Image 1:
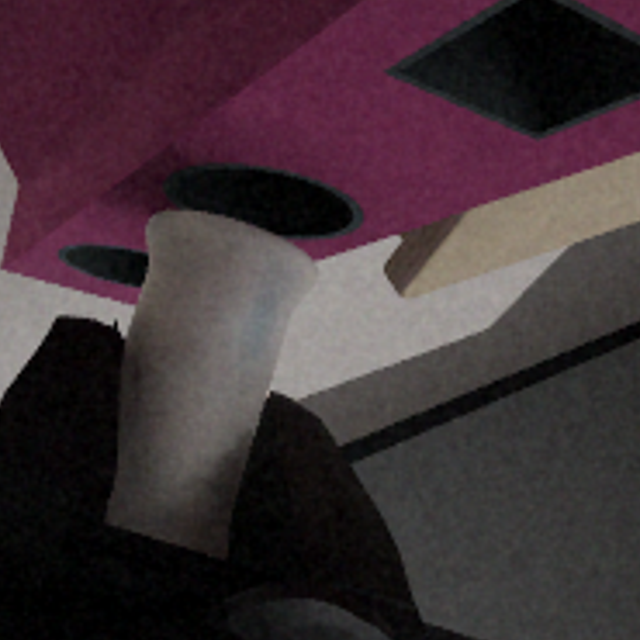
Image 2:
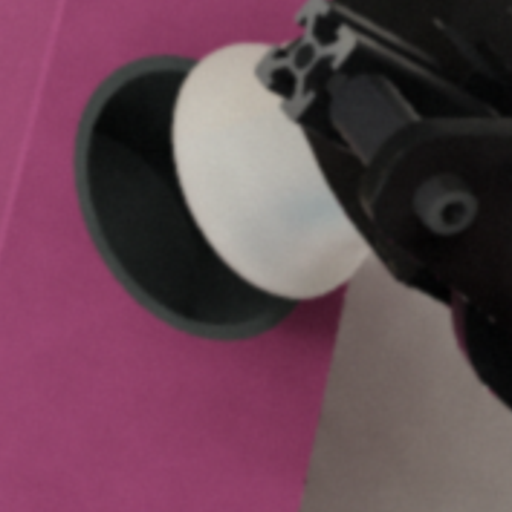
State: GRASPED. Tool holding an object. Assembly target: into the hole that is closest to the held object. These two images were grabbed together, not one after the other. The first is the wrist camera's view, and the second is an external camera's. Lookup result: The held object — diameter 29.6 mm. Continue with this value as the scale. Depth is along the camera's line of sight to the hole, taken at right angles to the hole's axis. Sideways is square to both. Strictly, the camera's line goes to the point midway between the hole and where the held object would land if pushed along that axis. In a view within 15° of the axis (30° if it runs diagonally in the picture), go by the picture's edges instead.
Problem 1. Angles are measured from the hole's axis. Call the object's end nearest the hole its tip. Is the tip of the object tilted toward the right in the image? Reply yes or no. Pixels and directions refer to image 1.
yes

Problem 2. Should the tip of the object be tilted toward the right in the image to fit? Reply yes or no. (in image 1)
no

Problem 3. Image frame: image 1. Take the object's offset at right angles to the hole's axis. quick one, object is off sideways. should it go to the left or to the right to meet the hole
to the right
